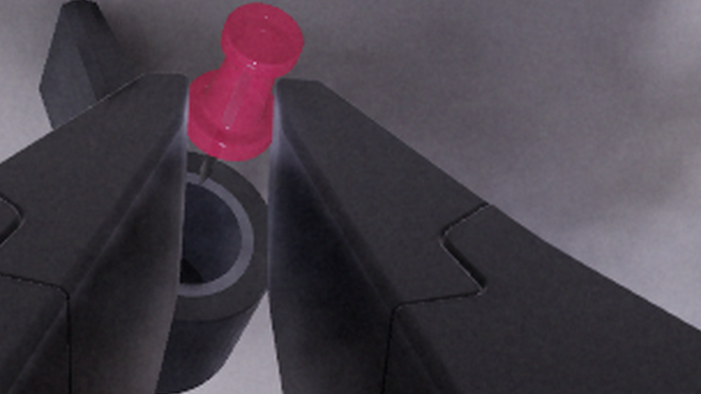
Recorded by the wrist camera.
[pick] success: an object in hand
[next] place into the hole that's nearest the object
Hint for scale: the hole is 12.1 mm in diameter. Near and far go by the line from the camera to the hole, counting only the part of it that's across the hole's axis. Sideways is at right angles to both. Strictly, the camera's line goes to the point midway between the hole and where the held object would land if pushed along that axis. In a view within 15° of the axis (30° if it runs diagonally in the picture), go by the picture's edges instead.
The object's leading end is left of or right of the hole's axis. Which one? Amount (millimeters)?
Left, 0.5 mm
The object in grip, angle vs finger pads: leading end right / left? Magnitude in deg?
Left, 12 degrees
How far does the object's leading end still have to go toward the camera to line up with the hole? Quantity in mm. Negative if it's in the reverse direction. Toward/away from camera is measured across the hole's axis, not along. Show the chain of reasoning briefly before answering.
Leading end at (199, 186), hole at (184, 231)
Gap along the axis ≈ 14.8 mm
Pushed straight in, it lands at (164, 264)
Its miss has a component of 38.0 px toward the camera
Scale that way ≈ 8.4 px/mm
Offset = 38.0 / 8.4 = 4.5 mm
Answer: -4.5
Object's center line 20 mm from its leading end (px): (254, 56)
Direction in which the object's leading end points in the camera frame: [-0.24, 0.63, 0.74]
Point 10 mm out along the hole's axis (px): (208, 179)
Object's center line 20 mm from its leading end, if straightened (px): (257, 59)
